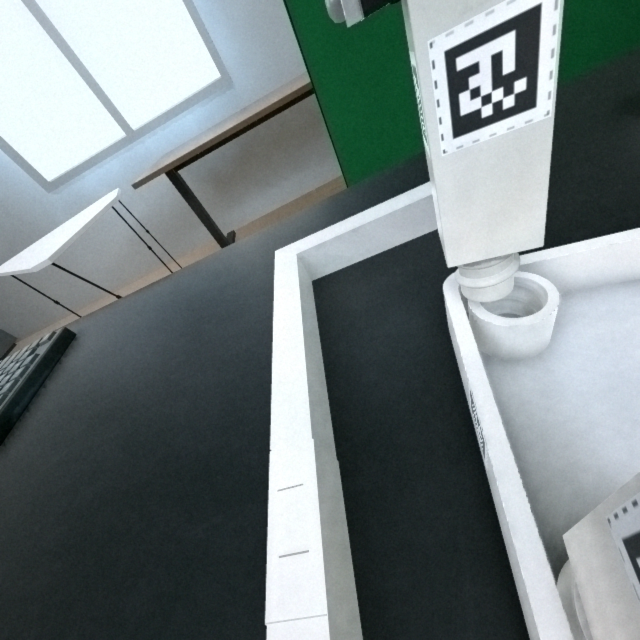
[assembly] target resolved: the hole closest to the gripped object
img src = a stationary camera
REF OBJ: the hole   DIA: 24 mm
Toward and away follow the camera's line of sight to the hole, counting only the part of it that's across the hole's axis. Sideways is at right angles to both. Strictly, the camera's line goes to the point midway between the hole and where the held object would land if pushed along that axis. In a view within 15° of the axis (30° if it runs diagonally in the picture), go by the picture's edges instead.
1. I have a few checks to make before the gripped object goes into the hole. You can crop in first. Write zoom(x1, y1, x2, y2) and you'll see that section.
zoom(330, 80, 600, 350)
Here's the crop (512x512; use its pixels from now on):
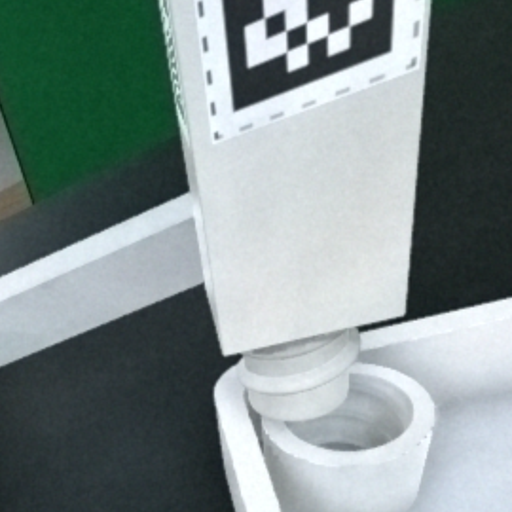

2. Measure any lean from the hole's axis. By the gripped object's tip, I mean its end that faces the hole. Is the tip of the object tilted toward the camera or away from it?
toward

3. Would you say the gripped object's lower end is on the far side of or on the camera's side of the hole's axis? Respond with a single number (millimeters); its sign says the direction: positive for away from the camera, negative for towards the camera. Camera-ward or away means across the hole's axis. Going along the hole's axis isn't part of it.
+2.9

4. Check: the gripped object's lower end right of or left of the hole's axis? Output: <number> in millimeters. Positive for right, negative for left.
-9.6

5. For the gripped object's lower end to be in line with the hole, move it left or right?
right

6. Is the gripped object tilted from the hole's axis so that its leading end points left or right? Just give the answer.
right

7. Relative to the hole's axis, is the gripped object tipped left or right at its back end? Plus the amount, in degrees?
left, 2.3°

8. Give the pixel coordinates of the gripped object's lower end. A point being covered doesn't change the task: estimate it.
(296, 395)

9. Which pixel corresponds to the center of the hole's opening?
(344, 410)

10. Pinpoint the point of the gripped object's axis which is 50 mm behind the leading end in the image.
(284, 182)

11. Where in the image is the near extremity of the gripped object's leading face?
(294, 424)

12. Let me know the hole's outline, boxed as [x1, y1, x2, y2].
[283, 374, 412, 451]

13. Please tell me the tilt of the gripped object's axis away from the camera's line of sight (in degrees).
51.0°

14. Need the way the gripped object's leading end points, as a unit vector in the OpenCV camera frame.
[0.39, 0.71, 0.58]

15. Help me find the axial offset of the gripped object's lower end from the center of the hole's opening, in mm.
2.1 mm

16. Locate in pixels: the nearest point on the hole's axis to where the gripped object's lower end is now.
(345, 404)

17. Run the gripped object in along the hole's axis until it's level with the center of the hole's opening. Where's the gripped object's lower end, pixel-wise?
(296, 402)

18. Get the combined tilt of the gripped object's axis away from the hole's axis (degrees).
5.8°
